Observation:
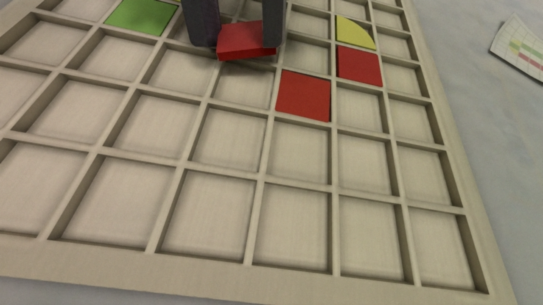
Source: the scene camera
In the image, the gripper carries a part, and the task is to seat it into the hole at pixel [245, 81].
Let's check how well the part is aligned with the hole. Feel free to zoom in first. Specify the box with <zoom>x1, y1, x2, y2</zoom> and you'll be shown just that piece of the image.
<zoom>160, 20, 340, 200</zoom>
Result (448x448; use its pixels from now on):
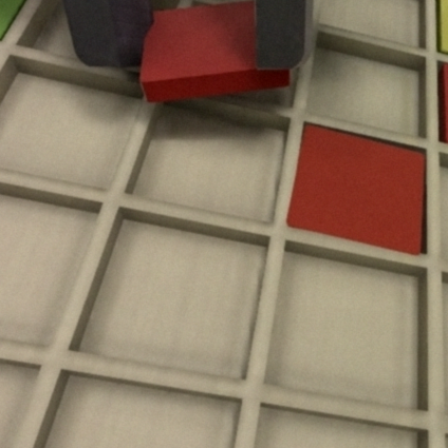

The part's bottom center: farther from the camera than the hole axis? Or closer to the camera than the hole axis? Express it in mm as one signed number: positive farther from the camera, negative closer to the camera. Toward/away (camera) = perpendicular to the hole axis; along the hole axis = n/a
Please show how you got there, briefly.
Bottom at [216, 57], hole at [214, 152]
Gap along the axis ≈ 5.7 mm
Pushed straight in, it lands at [216, 85]
Its miss has a component of 67.3 px farther from the camera
Scale that way ≈ 3.76 px/mm
Offset = 67.3 / 3.76 = 17.9 mm
Answer: 17.9

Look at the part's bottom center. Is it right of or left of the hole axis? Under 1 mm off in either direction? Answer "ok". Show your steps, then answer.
Bottom at [216, 57], hole at [214, 152]
Gap along the axis ≈ 5.7 mm
Pushed straight in, it lands at [216, 85]
Its miss has a component of 2.9 px right
Scale that way ≈ 5.13 px/mm
Offset = 2.9 / 5.13 = 0.6 mm
Answer: ok

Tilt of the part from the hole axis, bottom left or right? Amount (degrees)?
right, 10 degrees

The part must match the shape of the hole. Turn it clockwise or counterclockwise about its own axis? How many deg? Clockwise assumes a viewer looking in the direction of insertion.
clockwise, 14 degrees

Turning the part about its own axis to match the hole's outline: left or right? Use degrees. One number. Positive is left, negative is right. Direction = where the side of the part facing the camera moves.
14

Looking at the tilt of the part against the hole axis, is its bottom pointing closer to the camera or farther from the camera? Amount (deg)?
closer, 10 degrees

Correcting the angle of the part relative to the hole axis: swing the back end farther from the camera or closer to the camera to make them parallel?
closer

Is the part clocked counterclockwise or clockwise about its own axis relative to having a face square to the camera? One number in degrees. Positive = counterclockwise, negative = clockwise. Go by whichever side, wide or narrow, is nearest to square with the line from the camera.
-3

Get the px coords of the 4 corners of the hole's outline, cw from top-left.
[160, 88], [291, 117], [273, 223], [123, 193]

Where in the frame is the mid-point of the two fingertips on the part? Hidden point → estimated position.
[201, 50]

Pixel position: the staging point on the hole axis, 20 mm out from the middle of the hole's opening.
[212, 45]

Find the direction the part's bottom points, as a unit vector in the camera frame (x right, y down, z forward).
[0.05, 0.50, 0.86]
